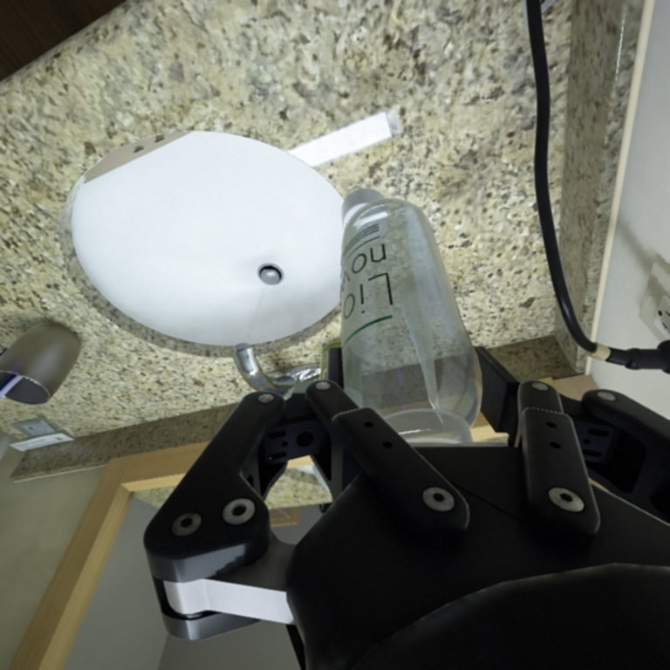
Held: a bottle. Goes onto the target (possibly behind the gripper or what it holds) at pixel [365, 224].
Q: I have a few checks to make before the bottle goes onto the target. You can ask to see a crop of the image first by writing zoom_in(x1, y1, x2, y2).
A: zoom_in(200, 130, 520, 450)
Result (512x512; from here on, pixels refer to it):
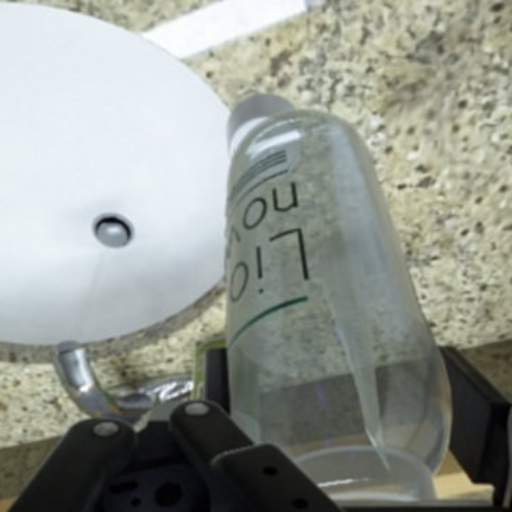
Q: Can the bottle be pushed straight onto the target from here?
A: No. Swing the bottle's tail end 4° to the near side, pivoting on its leading end. Shift the bottle 12.7 mm left and 9.7 mm to the far side. Then guide it straight on.
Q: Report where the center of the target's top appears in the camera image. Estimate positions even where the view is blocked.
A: (265, 151)
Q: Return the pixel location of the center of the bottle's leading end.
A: (297, 171)
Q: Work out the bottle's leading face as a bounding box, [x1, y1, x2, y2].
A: [229, 107, 367, 225]
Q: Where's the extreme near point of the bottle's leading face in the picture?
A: (293, 107)
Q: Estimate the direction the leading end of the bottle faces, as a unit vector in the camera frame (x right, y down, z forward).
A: [0.00, -0.76, 0.65]
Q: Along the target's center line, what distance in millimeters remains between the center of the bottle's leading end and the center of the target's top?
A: 37.5 mm
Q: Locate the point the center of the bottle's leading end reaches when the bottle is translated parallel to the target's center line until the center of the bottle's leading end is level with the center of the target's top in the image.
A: (291, 127)
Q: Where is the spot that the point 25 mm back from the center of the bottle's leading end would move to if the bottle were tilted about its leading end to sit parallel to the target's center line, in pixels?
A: (302, 207)
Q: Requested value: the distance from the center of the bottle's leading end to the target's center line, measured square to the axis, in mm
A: 16.0
